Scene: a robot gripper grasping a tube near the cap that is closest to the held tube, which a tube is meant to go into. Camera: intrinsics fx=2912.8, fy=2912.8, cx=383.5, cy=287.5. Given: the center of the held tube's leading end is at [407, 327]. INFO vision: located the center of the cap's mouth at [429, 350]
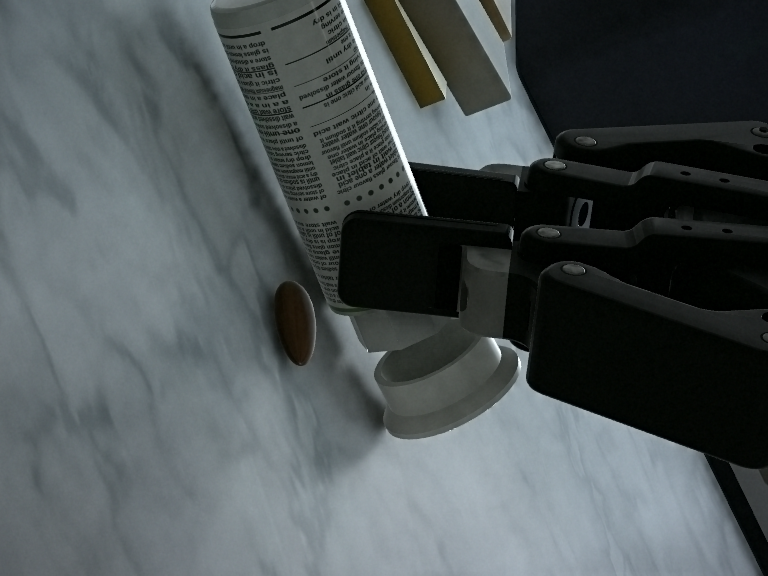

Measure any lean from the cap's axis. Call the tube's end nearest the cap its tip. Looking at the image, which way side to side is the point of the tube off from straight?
Left
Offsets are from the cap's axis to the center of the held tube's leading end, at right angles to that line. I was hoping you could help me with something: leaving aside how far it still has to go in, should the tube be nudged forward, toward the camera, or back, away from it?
forward
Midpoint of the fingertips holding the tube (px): [347, 225]
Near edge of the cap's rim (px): [439, 369]
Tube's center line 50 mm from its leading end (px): [331, 135]
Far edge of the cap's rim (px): [419, 331]
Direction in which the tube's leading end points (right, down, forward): [0.34, 0.86, 0.37]
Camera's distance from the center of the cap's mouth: 67.4 cm
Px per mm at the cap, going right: 4.3
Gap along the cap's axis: 7.2 mm
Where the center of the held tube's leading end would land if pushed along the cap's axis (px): [420, 352]
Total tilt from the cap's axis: 6°
